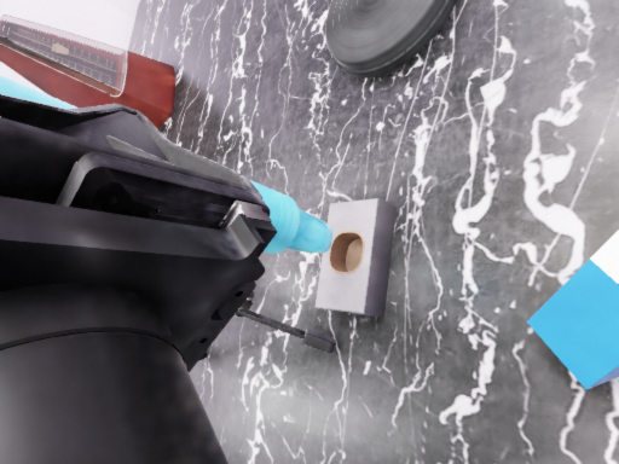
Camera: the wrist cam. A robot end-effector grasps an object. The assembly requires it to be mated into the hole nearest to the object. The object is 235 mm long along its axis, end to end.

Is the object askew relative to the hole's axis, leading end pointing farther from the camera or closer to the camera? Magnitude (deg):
1 deg farther

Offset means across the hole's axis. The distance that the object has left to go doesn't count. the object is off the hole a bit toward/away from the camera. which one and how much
toward, 4.2 mm

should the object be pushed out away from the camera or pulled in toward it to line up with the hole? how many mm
pushed out away from the camera, 4.2 mm
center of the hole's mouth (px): (346, 252)
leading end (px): (323, 239)
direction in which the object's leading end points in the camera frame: [0.69, 0.24, 0.69]
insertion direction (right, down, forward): [0.69, 0.24, 0.68]
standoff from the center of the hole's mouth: 26.6 mm
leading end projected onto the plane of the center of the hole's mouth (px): (352, 249)
